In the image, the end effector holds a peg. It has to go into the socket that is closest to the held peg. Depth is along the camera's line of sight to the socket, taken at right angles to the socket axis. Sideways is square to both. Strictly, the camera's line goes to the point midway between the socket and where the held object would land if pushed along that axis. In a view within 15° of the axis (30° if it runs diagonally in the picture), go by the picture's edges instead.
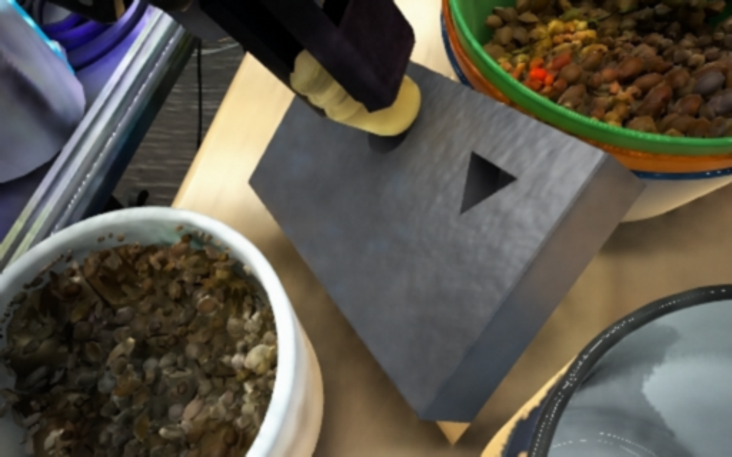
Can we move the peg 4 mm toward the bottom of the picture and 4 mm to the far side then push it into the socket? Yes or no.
No. Swing the peg's tail end 7° toward the top of the picture and 5° to the far side, pivoting on its leading end. Then make that move, and slide it straight in.
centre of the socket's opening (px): (391,121)
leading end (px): (401,108)
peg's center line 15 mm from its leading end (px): (353,89)
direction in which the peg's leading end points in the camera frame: [0.73, 0.13, 0.67]
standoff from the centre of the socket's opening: 3 mm
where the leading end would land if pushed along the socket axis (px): (408,113)
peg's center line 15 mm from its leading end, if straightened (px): (354,79)
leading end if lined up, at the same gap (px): (384,117)
